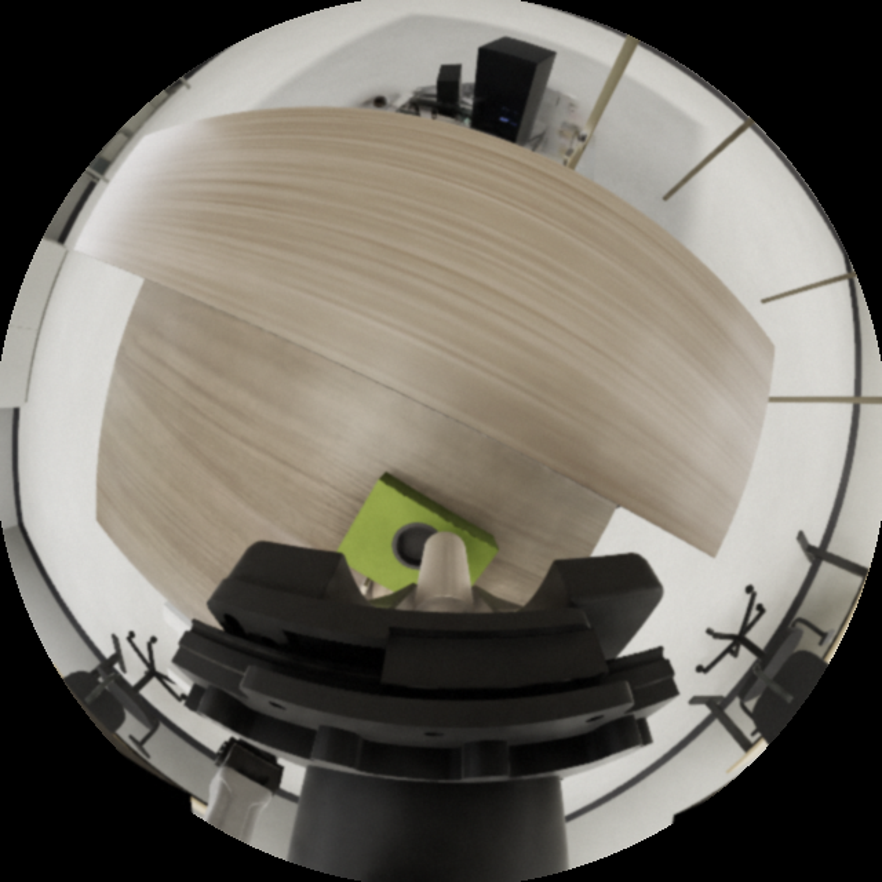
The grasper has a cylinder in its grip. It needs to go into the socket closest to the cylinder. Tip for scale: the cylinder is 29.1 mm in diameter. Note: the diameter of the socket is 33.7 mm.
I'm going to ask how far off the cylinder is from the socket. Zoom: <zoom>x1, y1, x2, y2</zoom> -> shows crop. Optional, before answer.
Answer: <zoom>330, 480, 520, 670</zoom>
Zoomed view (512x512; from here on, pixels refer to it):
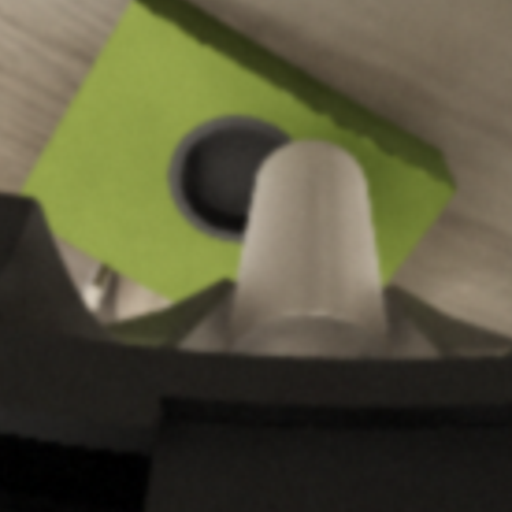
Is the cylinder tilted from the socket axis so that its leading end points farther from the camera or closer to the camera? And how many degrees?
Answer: 3° farther
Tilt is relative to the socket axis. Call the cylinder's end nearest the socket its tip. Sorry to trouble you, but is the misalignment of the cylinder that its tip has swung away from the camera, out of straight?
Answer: Yes
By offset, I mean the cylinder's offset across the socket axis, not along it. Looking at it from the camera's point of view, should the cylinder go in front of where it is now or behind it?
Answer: behind
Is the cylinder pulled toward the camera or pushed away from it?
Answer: pulled
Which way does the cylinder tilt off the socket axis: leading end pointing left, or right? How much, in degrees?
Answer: 1° right
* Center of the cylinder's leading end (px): [310, 190]
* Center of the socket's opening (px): [238, 181]
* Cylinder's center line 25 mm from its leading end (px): [309, 229]
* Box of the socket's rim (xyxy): [179, 127, 298, 232]
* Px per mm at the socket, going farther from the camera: 3.1
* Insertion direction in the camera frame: [0.00, -0.08, 1.00]
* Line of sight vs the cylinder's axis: 22°
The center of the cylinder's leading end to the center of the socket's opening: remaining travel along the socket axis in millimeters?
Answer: Unclear from this far: about 0 to 22 mm. A closer look would help.
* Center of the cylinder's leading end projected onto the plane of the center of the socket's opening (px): [310, 167]
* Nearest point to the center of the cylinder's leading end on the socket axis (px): [234, 205]
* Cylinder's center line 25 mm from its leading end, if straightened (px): [311, 234]
